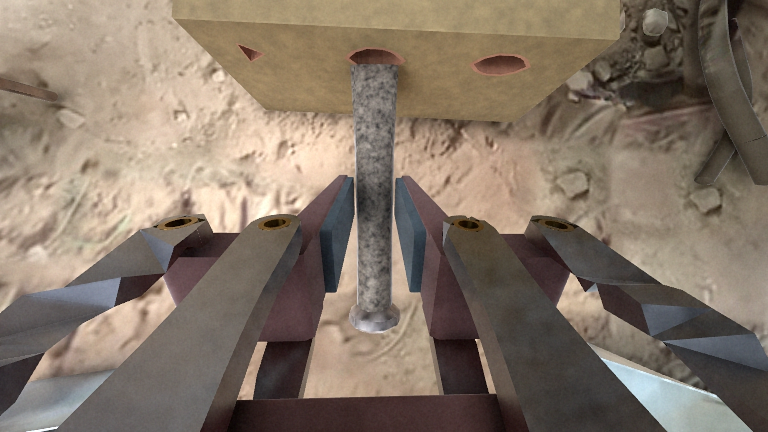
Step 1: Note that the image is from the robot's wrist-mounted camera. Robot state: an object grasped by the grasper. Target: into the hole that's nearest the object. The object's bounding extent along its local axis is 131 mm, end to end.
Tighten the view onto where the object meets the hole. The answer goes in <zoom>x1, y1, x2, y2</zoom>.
<zoom>290, 20, 530, 260</zoom>
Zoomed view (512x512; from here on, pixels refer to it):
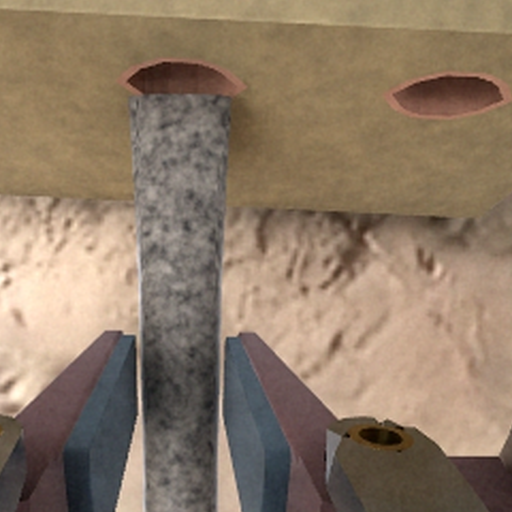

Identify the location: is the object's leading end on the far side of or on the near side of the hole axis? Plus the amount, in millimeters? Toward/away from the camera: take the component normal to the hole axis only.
0 mm

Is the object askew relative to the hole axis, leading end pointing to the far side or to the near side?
near side

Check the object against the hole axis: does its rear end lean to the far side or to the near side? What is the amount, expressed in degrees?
far side, 5°

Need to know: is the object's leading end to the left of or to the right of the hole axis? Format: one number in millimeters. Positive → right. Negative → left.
0

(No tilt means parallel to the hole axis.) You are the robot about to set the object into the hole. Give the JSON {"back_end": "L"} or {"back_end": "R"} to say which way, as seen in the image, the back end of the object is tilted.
{"back_end": "R"}
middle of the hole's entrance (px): (181, 84)
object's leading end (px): (179, 96)
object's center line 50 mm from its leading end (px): (180, 313)
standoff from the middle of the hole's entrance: 3 mm
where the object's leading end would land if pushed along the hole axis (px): (180, 83)
